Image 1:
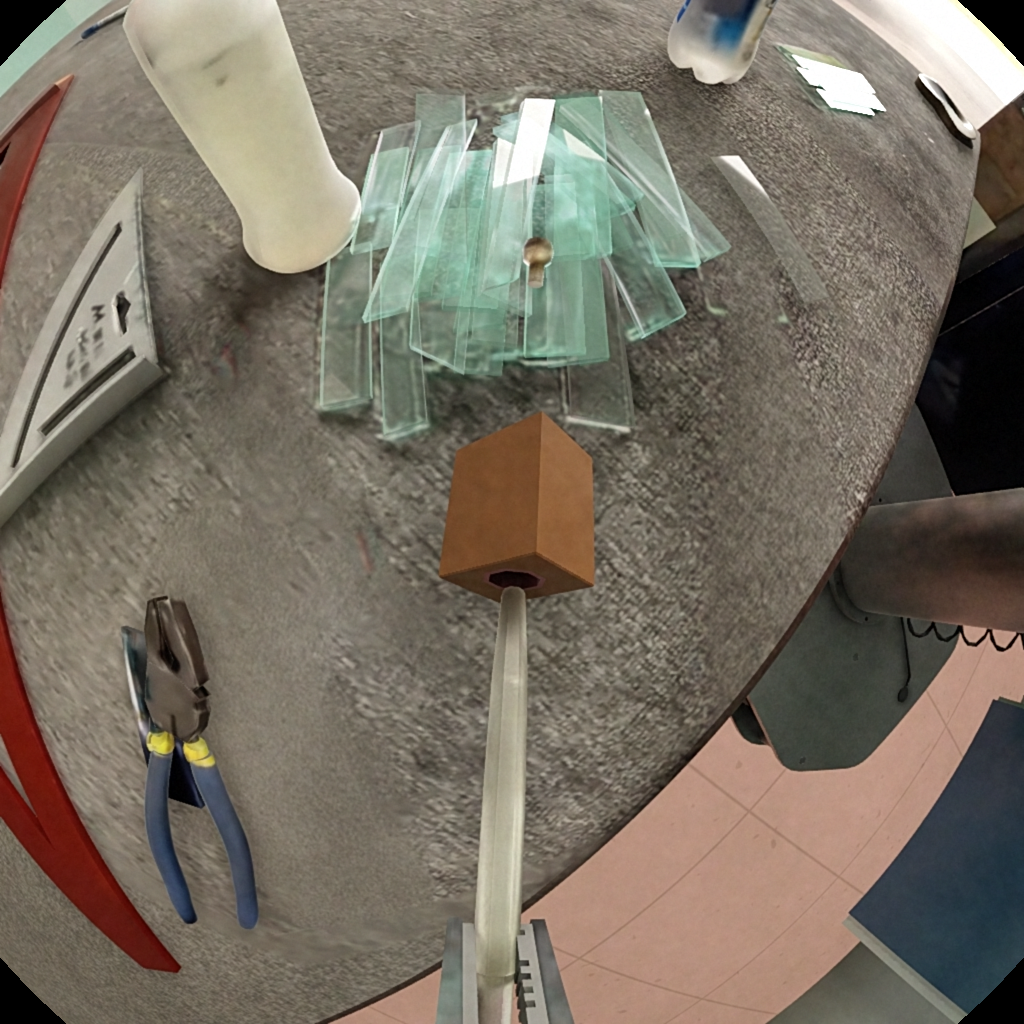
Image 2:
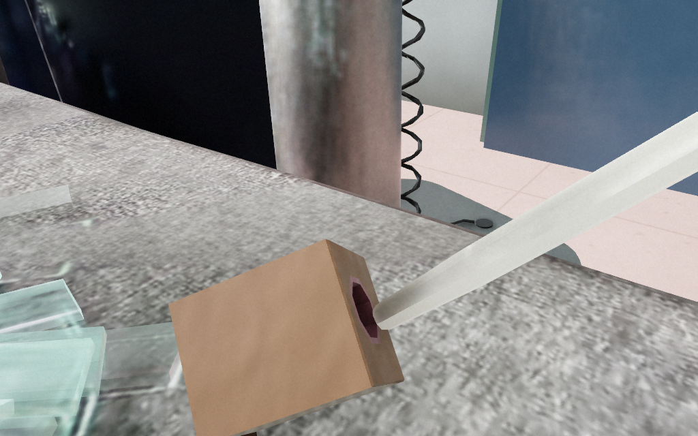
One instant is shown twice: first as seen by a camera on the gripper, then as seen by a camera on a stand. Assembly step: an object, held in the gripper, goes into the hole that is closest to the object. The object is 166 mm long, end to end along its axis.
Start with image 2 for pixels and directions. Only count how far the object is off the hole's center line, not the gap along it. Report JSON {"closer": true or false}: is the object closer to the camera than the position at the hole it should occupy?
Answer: {"closer": false}

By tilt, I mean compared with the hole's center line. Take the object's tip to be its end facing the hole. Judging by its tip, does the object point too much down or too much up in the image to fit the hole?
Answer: down

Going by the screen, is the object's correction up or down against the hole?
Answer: The correction is up on the screen.

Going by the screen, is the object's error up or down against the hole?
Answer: The error is down on the screen.

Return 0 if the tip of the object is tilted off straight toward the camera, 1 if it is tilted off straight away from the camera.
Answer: 1
